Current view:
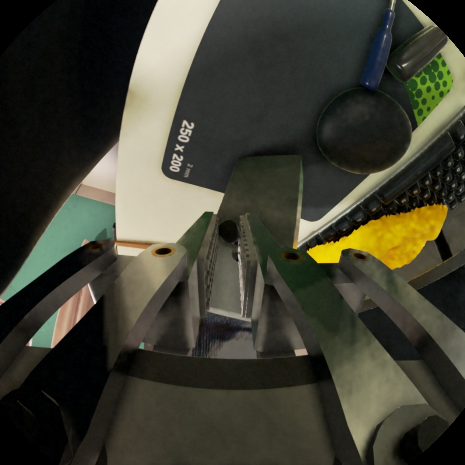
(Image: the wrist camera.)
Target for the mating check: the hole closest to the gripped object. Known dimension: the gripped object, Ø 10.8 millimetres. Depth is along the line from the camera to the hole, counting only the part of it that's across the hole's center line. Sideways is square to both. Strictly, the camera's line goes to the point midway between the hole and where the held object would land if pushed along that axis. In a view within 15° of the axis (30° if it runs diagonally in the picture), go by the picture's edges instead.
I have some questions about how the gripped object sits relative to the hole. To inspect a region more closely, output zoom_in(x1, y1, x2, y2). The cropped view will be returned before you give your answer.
zoom_in(180, 190, 280, 290)
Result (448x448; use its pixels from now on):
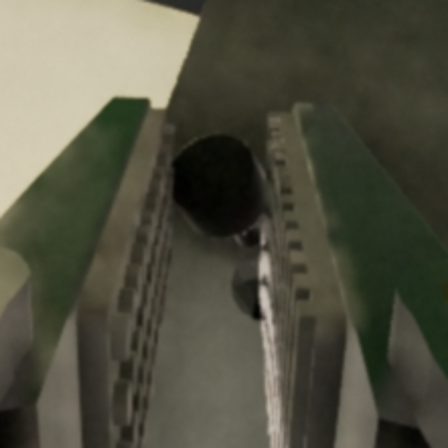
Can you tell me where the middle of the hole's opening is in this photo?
(274, 280)
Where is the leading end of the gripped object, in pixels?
(251, 238)
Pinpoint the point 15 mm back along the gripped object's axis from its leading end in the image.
(211, 174)
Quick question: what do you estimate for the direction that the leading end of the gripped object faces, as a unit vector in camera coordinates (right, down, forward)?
[0.32, 0.54, 0.78]
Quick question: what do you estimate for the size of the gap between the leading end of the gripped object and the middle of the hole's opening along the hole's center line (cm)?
0.4 cm
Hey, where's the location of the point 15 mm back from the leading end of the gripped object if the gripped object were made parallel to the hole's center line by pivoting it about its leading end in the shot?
(214, 175)
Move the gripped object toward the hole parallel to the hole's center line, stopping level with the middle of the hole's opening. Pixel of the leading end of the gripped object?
(260, 253)
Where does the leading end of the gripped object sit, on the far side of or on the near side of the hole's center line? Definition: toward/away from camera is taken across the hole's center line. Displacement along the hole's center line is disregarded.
far side
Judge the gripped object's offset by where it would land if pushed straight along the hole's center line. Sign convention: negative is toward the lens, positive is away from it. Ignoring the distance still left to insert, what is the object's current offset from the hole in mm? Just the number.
5
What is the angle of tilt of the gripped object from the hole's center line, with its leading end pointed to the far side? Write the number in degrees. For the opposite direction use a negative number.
-1
